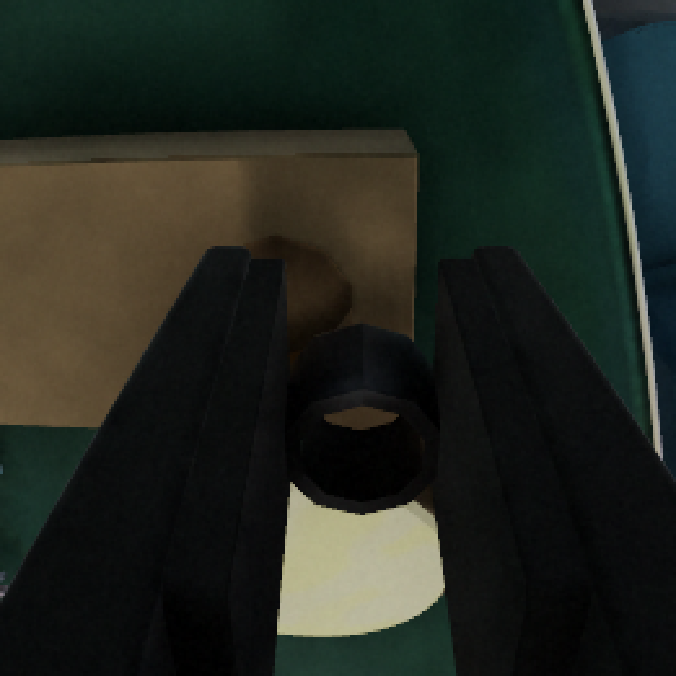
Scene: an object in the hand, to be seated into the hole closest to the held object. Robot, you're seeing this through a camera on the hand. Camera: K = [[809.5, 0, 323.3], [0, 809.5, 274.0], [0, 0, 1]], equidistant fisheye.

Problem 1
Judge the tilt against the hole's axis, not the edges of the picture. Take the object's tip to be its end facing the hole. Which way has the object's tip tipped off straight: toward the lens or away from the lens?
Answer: Toward the lens, by 8°.

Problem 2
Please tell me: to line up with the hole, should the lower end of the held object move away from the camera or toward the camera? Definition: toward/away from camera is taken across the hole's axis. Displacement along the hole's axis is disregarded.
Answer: Toward

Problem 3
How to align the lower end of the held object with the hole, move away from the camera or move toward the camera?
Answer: Toward

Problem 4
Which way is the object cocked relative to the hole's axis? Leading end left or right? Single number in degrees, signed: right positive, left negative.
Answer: 0

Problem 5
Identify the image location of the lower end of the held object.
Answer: (360,386)

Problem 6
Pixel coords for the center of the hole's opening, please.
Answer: (278,309)

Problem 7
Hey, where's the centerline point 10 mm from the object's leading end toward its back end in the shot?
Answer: (362,451)

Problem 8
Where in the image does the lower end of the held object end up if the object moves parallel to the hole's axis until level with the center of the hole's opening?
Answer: (357,337)

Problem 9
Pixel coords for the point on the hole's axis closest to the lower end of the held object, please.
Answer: (270,355)
